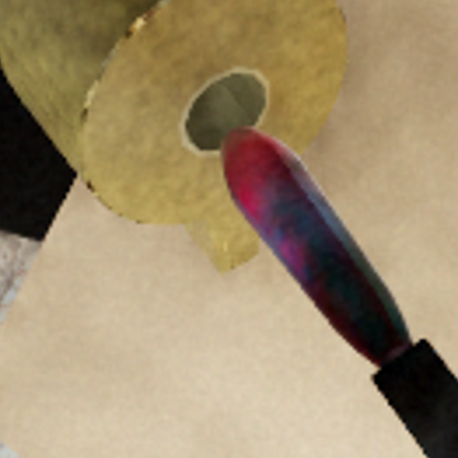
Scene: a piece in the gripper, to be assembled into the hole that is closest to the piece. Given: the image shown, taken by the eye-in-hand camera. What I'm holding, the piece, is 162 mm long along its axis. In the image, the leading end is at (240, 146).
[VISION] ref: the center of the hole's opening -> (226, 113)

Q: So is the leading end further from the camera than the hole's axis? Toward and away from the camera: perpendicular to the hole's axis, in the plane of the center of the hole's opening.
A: No

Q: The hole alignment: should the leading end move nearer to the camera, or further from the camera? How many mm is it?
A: 2.7 mm further
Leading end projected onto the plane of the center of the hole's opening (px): (214, 113)
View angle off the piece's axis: 47°

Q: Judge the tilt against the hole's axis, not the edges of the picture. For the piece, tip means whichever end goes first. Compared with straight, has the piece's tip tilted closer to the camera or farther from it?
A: Farther from the camera.

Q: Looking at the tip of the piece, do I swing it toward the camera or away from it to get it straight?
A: Toward
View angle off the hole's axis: 54°
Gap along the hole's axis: 9.7 mm
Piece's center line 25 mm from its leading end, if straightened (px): (311, 233)
